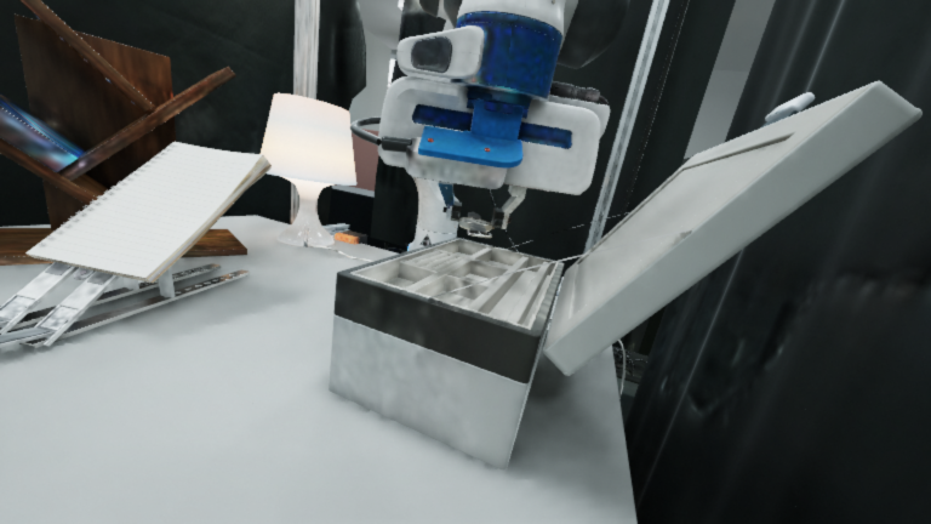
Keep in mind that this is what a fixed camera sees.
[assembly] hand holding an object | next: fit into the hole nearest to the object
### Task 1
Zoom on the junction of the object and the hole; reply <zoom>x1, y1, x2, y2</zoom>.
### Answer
<zoom>410, 210, 540, 340</zoom>
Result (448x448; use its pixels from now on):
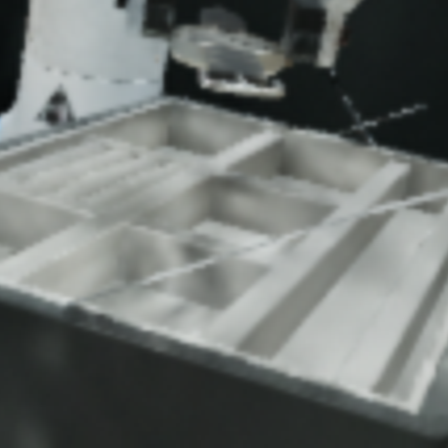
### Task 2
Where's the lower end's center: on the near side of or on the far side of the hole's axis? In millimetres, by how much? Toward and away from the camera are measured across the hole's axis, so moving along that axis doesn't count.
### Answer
Hard to tell from this view: probably between 2.0 mm to the far side and 22.0 mm to the far side. A closer look or another angle would help.
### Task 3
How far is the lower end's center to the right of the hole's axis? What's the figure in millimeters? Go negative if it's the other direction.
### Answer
-14.4
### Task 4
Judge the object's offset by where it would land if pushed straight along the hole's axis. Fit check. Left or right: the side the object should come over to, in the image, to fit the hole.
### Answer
Right
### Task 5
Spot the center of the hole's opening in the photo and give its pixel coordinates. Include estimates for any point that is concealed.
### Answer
[246, 209]
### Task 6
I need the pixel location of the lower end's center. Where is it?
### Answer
[224, 64]
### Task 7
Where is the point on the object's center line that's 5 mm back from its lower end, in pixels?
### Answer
[227, 47]
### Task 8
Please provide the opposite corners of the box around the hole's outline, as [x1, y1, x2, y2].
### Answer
[135, 171, 341, 256]
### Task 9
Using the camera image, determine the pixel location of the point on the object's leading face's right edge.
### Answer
[279, 73]
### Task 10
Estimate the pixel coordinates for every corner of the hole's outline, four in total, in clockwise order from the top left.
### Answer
[135, 214], [215, 171], [341, 204], [284, 256]
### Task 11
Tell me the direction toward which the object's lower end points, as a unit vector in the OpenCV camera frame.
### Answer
[-0.16, 0.95, 0.27]
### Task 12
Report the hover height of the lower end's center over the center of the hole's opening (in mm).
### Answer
41.1
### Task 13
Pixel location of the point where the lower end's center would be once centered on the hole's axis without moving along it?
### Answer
[271, 76]
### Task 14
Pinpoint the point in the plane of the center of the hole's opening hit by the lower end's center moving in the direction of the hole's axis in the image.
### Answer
[201, 193]
